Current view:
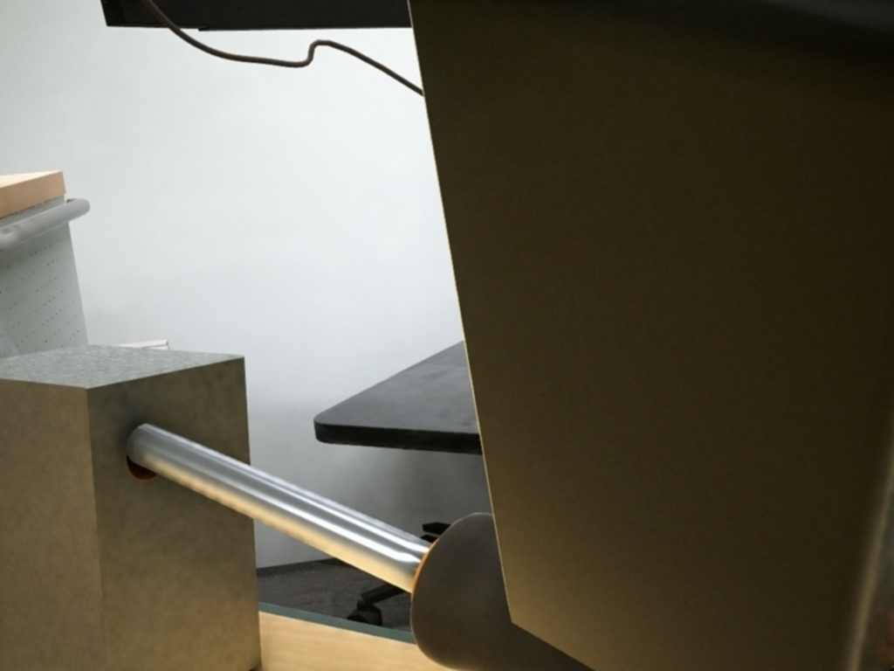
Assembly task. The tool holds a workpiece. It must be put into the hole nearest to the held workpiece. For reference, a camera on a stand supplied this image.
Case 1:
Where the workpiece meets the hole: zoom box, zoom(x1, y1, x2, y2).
zoom(60, 290, 300, 530)
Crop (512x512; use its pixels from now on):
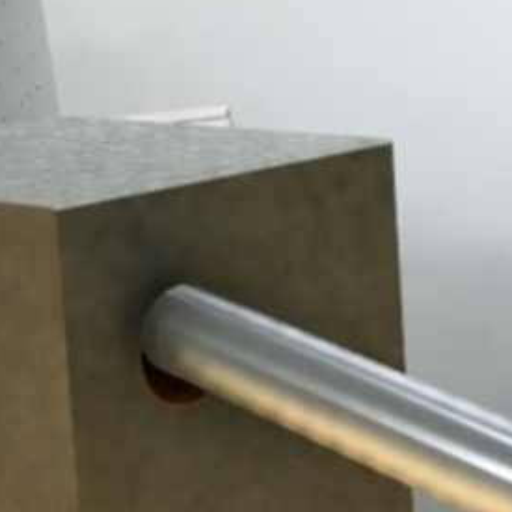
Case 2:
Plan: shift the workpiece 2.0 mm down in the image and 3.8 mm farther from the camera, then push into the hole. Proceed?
No. Tilt the workpiece's back end 10.2 degrees up in the image and 3.2 degrees farther from the camera, pivoting on its leading end. Then make that move, and guide it straight in.
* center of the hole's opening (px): (185, 349)
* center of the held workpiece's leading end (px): (175, 325)
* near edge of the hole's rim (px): (142, 343)
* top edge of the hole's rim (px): (195, 294)
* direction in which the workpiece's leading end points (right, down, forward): [-0.77, -0.20, 0.60]
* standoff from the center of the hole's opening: 2.4 mm
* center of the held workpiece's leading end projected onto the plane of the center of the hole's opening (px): (157, 323)
